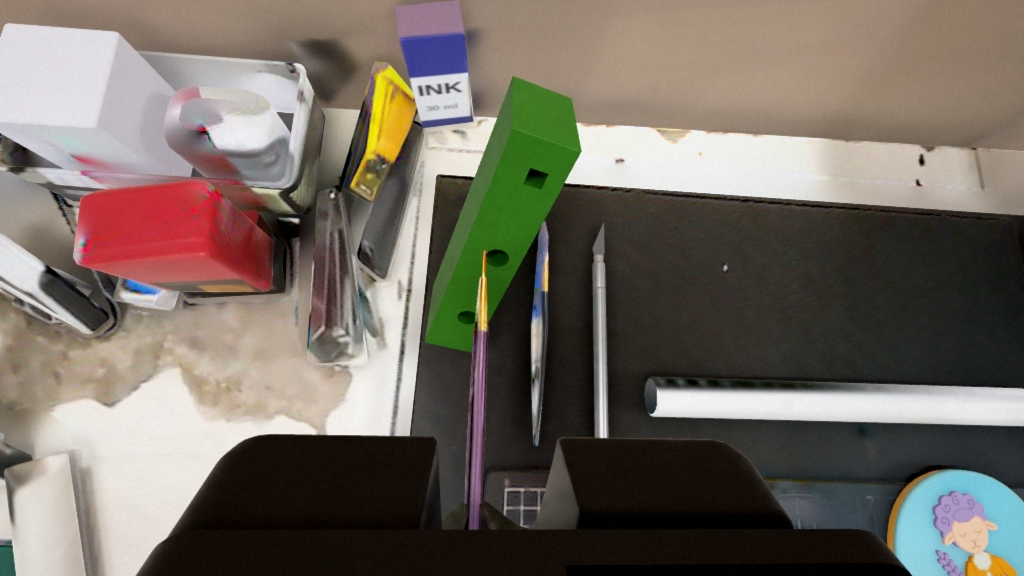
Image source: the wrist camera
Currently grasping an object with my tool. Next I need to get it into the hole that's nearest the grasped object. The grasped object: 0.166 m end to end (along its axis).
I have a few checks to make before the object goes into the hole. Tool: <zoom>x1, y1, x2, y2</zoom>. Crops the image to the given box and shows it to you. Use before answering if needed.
<zoom>440, 190, 570, 320</zoom>
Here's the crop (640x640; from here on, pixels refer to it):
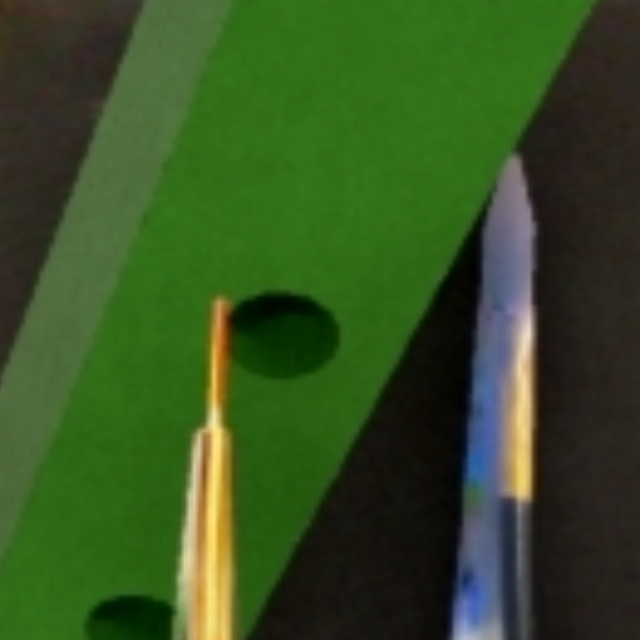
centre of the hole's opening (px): [280, 336]
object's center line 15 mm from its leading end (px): [214, 455]
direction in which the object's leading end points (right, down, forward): [0.01, -0.87, 0.49]
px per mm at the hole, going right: 11.1
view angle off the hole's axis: 43 degrees
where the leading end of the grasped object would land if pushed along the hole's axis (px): [224, 245]
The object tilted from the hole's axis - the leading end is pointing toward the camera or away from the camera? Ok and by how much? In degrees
toward, 14 degrees
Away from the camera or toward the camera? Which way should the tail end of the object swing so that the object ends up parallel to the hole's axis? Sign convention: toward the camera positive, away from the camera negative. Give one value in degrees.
14
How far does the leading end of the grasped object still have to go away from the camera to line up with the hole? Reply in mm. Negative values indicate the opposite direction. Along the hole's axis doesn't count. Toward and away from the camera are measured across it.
10.5
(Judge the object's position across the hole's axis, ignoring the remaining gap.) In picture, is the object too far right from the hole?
No
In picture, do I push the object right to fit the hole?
Yes
